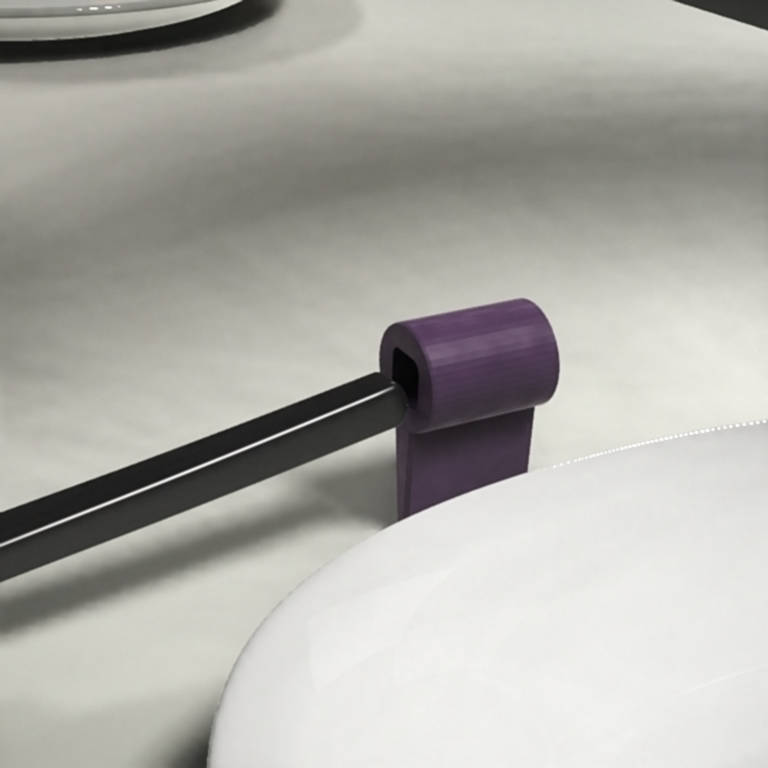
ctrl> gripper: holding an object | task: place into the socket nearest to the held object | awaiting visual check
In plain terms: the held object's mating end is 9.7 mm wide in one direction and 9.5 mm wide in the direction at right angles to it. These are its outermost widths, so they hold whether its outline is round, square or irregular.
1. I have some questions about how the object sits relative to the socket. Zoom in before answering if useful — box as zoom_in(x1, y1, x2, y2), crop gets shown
zoom_in(210, 250, 440, 480)
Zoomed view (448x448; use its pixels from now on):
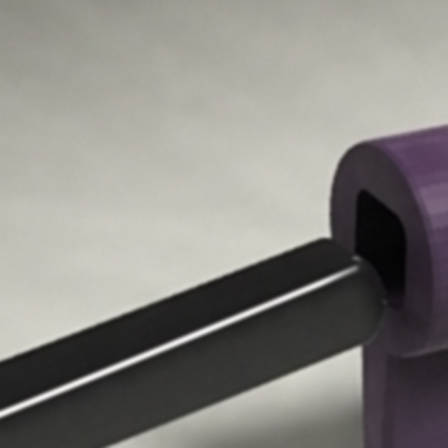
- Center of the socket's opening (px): (379, 250)
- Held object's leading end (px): (367, 281)
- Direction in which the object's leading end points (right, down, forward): [0.85, -0.33, 0.41]
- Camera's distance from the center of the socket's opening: 29.4 cm
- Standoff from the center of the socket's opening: 2.2 mm
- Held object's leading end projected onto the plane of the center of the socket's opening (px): (386, 277)

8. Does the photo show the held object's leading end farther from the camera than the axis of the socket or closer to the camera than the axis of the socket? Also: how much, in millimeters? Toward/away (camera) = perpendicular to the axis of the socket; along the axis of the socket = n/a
0.1 mm closer

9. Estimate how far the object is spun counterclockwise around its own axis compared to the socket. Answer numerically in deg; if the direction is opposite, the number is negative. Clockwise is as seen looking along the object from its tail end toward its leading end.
2

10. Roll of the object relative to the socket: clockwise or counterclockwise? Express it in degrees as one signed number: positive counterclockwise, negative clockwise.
2

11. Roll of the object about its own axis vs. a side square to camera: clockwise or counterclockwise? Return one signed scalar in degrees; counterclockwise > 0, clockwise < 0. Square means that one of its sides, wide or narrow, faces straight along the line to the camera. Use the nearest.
-32

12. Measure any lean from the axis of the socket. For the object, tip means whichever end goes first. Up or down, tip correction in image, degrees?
Down 8°

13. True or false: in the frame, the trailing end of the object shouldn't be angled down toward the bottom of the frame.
True
